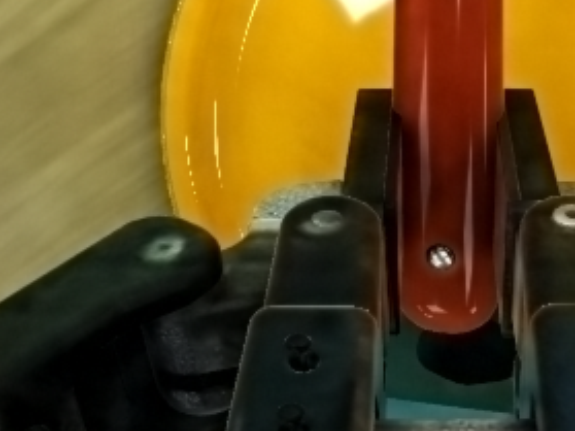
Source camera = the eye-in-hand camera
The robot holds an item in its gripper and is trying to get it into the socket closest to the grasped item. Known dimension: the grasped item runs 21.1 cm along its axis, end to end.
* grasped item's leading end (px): [448, 326]
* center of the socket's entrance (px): [471, 349]
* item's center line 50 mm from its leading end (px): [447, 36]
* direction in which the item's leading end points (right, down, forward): [-0.01, 0.94, 0.35]
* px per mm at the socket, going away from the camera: 4.4
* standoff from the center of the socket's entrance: 6.0 mm
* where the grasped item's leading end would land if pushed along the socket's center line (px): [448, 349]
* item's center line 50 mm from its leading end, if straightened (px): [445, 77]

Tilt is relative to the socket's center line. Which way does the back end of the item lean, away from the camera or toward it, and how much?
Away from the camera, 16 degrees.

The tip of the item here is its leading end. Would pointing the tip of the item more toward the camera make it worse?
Yes
